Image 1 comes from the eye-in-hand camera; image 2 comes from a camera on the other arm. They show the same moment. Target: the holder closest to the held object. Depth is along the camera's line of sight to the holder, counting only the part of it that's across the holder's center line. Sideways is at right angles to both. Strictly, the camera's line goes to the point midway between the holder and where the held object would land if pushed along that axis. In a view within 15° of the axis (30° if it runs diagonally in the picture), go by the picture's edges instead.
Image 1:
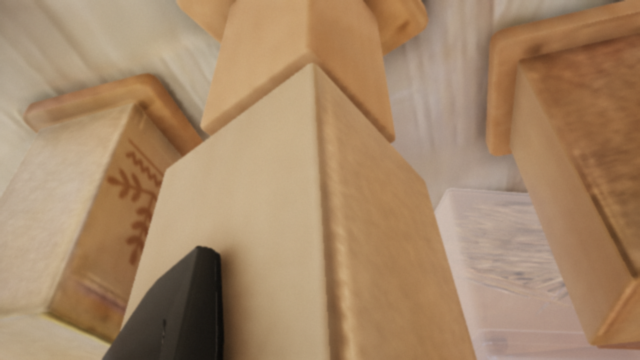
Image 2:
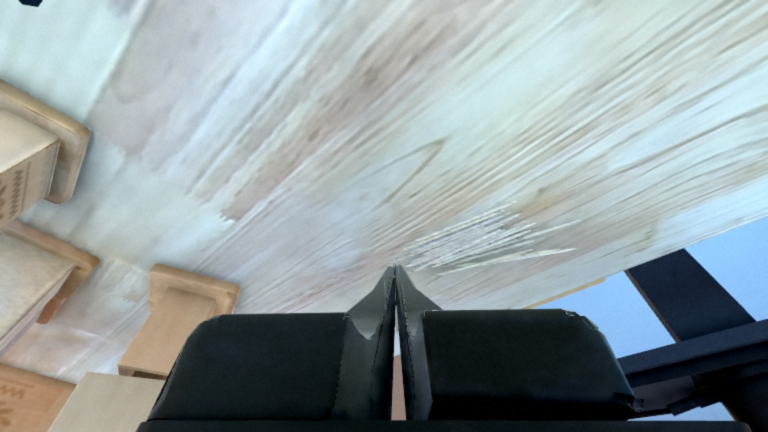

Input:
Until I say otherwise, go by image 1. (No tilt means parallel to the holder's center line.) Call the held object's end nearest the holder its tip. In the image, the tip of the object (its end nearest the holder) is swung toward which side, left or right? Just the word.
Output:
left

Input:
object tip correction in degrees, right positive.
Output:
2

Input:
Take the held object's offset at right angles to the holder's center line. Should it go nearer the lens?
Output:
Yes

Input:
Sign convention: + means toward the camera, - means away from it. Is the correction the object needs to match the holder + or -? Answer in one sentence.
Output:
The correction is +.

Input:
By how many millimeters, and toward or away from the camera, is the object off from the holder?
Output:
9 mm away from the camera.

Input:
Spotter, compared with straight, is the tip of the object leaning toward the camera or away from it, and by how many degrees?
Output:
Away from the camera, 3°

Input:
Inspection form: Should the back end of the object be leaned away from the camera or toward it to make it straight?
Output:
The back end should be leaned 3° away from the camera.
